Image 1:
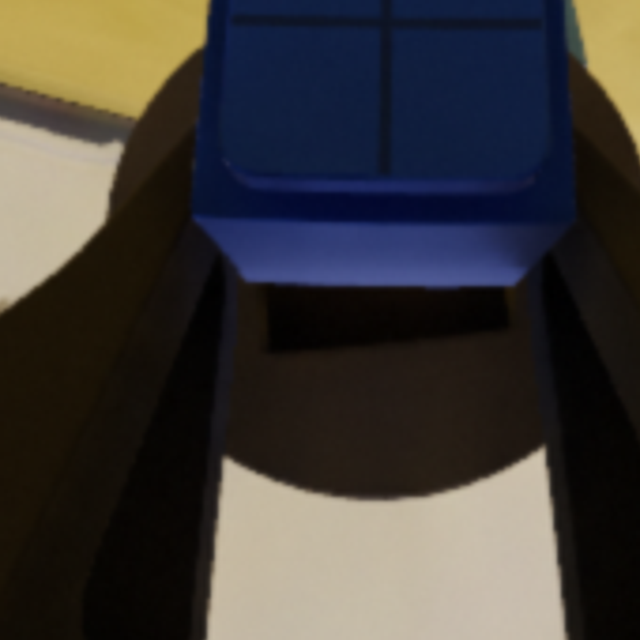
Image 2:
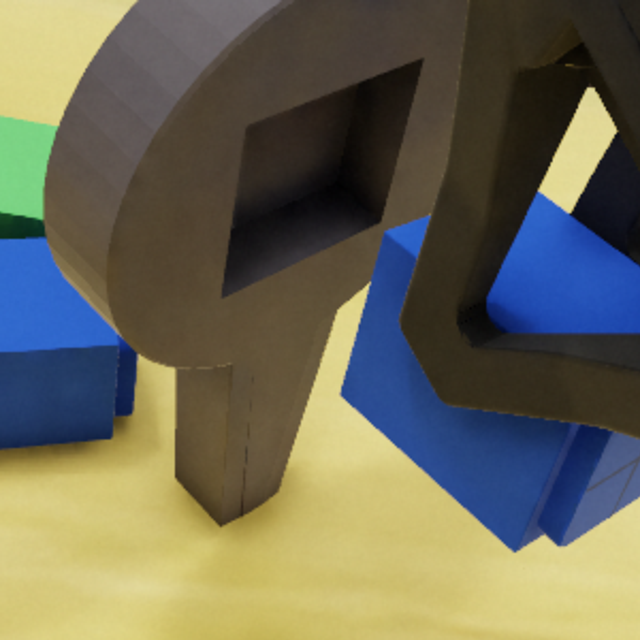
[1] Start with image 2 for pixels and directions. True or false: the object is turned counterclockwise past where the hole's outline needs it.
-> False
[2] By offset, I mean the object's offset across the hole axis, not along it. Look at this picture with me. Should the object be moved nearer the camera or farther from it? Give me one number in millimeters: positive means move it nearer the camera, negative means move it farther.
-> -0.9 mm
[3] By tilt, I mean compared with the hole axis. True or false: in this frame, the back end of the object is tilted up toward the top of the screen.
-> True
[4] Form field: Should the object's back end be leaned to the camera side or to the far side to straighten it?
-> The back end should be leaned 4° to the far side.
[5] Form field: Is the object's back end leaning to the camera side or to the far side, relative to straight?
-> The back end leans 4° to the camera side.
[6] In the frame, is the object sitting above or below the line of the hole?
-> Below
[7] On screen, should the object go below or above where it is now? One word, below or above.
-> above
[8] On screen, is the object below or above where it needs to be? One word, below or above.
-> below
